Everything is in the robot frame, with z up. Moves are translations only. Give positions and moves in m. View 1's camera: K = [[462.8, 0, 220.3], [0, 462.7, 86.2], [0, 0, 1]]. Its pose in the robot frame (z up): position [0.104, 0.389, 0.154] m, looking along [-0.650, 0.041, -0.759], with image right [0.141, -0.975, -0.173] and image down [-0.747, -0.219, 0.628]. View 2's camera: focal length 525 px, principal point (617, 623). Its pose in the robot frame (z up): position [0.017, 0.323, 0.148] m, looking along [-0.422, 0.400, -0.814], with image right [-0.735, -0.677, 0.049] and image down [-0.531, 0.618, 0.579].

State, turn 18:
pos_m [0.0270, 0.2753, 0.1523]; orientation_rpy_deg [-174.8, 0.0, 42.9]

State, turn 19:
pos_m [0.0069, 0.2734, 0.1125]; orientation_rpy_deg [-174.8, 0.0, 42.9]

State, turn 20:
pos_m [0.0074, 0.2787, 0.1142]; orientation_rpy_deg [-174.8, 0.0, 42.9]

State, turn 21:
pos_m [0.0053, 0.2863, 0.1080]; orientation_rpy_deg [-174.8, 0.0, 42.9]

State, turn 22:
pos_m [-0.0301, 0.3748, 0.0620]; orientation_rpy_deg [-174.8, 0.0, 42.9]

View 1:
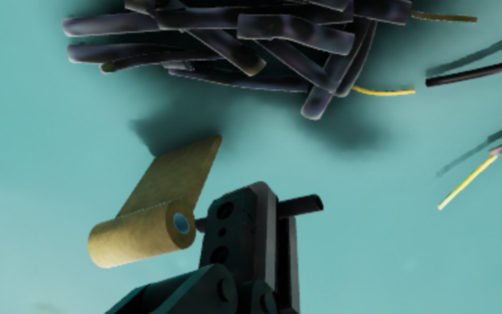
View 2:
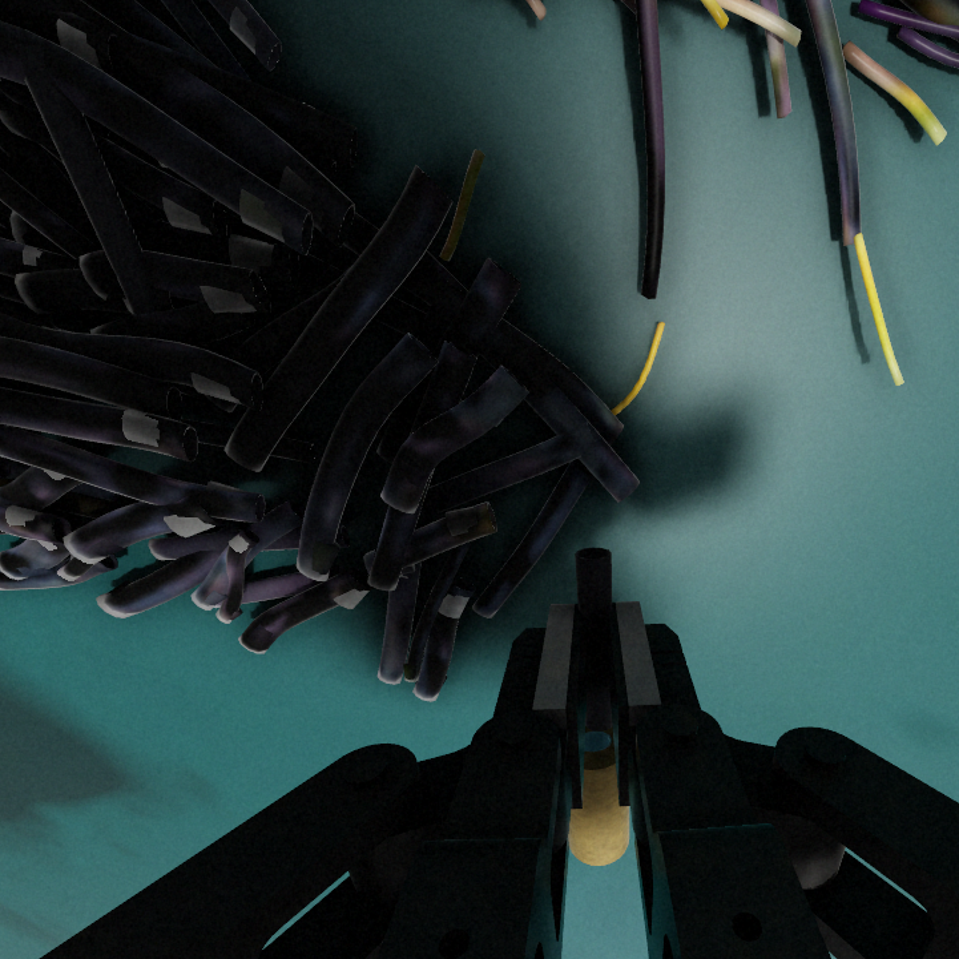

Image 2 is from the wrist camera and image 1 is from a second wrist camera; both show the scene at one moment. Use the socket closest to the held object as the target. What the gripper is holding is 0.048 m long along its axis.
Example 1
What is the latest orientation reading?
[-174.8, 0.0, 42.9]
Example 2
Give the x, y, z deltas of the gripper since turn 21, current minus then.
[-0.0354, 0.0885, -0.0460]
